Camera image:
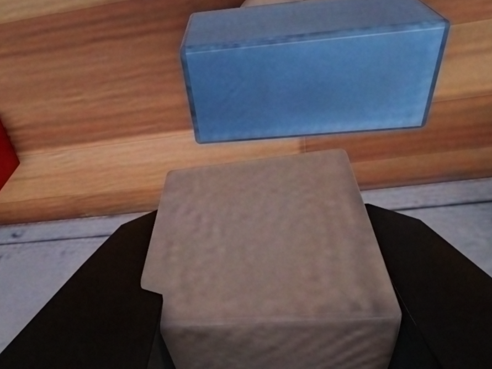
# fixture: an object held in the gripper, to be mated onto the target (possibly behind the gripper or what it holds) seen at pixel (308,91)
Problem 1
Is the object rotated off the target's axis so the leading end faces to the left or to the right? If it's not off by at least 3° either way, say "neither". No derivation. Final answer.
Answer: neither

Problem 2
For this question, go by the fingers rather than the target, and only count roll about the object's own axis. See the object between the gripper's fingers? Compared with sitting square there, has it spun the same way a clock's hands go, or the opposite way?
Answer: It has spun the opposite way to a clock's hands, by 6°.

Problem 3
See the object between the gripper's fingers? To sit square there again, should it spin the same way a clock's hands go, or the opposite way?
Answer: It should spin the same way as a clock's hands, by 6°.

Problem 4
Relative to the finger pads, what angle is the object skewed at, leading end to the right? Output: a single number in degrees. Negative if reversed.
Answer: 0

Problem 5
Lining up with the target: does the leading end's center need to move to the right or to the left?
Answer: right

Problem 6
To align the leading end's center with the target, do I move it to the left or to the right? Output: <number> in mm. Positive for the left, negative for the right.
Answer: -13.7

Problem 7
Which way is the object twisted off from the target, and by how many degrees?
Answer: Counterclockwise, 5°

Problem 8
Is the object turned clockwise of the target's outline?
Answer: No.

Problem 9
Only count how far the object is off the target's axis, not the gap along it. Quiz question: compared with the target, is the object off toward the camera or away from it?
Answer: Away from it

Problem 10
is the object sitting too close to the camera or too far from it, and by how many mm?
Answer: too far from the camera, 5.6 mm

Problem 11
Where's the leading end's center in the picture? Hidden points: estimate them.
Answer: (263, 217)

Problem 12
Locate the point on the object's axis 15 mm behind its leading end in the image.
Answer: (267, 288)

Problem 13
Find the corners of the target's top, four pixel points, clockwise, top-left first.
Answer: (177, 49), (454, 20), (426, 130), (195, 147)

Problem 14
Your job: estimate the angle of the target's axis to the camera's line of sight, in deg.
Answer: 29°

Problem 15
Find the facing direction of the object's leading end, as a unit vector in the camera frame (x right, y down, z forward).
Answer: [0.07, -0.62, 0.78]

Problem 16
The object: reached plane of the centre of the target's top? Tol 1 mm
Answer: no

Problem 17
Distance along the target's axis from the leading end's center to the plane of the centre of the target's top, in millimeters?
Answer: 34.0 mm

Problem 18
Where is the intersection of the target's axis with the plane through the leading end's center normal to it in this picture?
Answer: (336, 184)

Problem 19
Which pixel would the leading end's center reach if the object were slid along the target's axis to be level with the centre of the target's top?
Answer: (257, 121)

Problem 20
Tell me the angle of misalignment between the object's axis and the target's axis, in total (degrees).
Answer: 1°
